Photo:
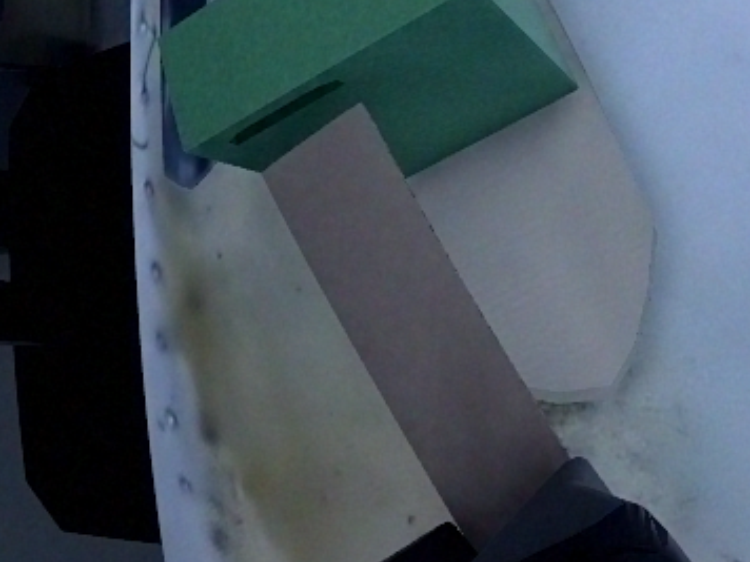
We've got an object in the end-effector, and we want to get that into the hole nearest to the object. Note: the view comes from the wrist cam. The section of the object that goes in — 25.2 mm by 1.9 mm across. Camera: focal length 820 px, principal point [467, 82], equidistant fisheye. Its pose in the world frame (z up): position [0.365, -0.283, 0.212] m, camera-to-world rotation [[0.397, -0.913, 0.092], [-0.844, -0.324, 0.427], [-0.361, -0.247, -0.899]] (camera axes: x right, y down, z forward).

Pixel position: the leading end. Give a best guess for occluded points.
[310, 138]
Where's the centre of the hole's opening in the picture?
[282, 112]
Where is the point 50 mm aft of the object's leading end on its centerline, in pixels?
[439, 372]
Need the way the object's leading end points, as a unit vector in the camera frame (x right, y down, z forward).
[-0.50, -0.81, 0.30]
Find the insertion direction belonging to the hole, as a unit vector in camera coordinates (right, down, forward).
[-0.36, -0.85, 0.38]
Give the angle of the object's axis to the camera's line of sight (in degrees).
70°
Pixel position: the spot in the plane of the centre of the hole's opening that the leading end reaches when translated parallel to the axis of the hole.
[295, 95]
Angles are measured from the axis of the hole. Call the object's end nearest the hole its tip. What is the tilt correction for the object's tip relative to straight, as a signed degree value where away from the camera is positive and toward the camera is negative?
+2°
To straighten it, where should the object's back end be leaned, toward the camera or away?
It should be leaned toward the camera.
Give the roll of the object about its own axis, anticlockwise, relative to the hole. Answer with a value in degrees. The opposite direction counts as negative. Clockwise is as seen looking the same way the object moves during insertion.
-1
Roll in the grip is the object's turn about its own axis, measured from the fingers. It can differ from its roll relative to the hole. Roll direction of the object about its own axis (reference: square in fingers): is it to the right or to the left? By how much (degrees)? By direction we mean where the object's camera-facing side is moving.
Left, 3°
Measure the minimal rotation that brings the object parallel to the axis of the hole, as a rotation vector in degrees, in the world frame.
[-5, 4, -7]
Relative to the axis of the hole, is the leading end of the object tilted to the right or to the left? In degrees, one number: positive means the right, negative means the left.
-9
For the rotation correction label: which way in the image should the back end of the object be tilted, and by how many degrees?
Left, 9°
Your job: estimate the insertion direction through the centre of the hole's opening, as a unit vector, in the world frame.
[0.67, 0.74, 0.00]
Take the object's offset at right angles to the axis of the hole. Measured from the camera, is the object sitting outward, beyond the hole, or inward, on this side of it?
Inward
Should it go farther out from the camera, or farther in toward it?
Farther out from the camera, 6 mm.
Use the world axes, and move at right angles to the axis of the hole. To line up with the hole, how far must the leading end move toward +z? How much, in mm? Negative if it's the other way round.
-4
